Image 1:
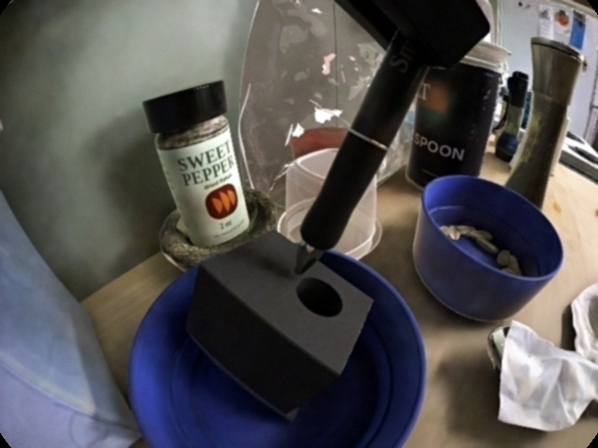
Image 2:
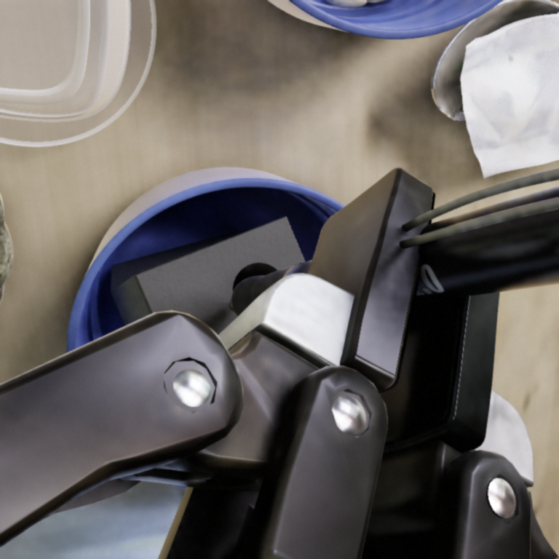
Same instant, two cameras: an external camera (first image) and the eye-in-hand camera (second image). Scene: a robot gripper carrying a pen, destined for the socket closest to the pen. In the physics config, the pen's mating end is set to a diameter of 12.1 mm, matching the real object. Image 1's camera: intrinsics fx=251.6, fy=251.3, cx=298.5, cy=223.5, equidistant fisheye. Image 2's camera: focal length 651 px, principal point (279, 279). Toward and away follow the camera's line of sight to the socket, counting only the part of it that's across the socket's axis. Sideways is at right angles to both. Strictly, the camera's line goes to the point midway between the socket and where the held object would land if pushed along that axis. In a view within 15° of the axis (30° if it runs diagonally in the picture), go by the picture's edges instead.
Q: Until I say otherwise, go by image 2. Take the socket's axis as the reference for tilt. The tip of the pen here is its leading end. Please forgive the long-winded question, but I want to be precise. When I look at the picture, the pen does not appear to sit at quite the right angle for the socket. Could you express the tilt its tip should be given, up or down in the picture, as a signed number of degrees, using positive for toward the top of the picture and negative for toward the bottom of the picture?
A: -2°

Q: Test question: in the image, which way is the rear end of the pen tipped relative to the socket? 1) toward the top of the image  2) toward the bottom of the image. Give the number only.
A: 2

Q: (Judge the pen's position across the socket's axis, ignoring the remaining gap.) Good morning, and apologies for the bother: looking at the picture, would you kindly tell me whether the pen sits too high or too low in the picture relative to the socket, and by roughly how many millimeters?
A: Too low, by 1 mm

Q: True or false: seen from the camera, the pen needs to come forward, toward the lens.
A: False

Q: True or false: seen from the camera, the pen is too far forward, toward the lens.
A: True

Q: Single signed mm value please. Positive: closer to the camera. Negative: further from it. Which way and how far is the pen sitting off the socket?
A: 10
